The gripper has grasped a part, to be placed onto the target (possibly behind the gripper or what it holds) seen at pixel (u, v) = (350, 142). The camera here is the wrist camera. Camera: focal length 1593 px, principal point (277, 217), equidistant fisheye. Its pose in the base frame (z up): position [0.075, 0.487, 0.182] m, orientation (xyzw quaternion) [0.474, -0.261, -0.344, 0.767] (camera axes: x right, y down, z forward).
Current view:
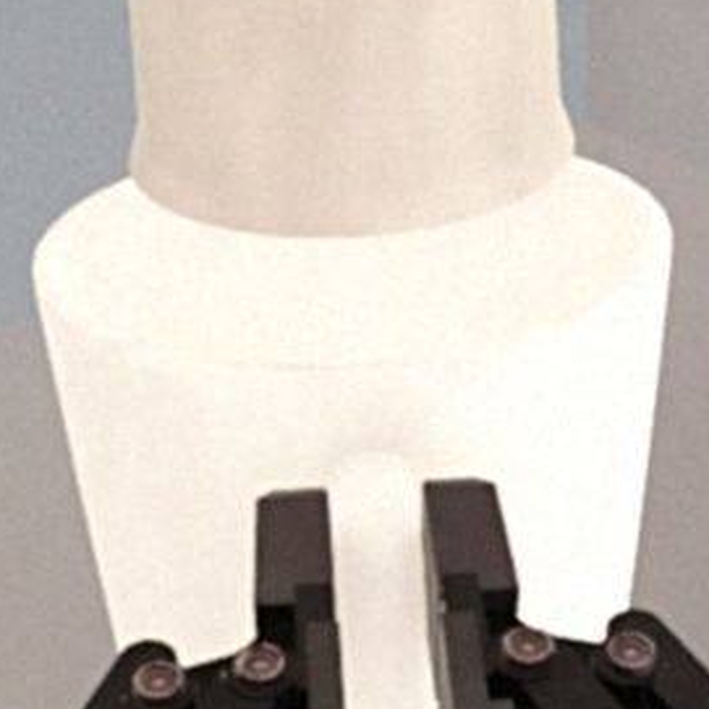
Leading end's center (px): (350, 230)
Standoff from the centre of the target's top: 13.7 mm
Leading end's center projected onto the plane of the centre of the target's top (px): (345, 141)
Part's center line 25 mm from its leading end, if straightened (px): (359, 380)
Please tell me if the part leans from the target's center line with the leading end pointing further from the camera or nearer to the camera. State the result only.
Further
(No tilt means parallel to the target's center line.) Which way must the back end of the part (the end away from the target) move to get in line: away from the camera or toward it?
Away from the camera
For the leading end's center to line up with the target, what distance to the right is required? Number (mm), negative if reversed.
0.7
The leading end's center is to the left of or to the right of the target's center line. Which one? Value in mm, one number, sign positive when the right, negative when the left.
-0.7
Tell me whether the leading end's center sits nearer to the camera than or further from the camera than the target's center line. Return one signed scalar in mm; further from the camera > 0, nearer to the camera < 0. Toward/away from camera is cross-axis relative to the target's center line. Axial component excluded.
0.5
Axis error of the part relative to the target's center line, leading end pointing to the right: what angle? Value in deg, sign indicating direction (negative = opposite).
0
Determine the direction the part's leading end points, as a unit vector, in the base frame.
[-0.05, -0.05, -1.00]
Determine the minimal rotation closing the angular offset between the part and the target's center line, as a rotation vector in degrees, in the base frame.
[3, -3, 0]
